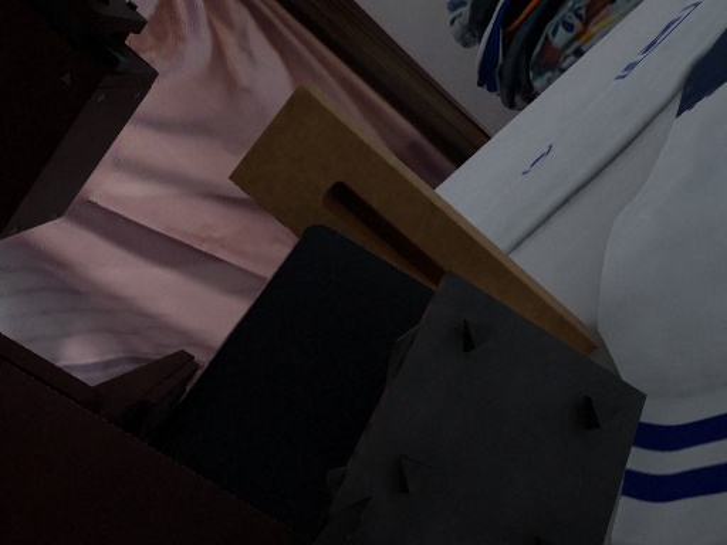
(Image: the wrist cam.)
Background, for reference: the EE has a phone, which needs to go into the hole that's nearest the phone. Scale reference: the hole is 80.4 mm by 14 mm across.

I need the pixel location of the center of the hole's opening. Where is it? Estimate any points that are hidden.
(396, 248)
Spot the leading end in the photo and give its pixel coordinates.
(392, 271)
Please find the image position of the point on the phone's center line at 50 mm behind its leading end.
(359, 349)
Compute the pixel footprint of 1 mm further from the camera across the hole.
2.2
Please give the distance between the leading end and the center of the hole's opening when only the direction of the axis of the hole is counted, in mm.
33 mm
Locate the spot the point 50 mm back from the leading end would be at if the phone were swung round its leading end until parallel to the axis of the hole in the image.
(381, 318)
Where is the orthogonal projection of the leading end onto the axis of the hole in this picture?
(391, 270)
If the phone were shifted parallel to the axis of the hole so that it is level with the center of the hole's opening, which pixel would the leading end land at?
(397, 248)
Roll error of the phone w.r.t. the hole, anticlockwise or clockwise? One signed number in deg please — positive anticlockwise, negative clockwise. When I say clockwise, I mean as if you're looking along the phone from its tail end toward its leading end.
10
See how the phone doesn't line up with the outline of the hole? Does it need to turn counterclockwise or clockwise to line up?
clockwise
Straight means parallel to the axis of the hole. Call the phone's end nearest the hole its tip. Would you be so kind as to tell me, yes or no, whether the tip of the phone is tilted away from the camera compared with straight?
No
